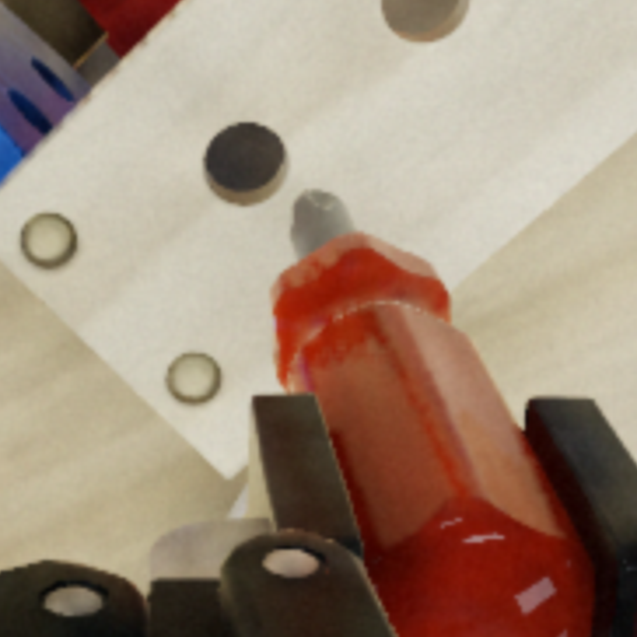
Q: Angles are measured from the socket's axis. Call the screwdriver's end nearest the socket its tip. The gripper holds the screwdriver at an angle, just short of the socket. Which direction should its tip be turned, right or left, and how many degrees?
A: Right, 2 degrees
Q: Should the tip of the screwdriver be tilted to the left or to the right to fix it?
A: The tip should be tilted to the right.
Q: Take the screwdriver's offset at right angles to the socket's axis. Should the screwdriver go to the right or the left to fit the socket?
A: It should go to the left.
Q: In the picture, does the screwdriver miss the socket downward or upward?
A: It misses downward in the picture.
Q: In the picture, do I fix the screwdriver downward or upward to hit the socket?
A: Fix it upward in the picture.
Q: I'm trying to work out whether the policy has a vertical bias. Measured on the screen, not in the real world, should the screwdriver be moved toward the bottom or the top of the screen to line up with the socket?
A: Top
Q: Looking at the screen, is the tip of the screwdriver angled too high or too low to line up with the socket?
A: Too high
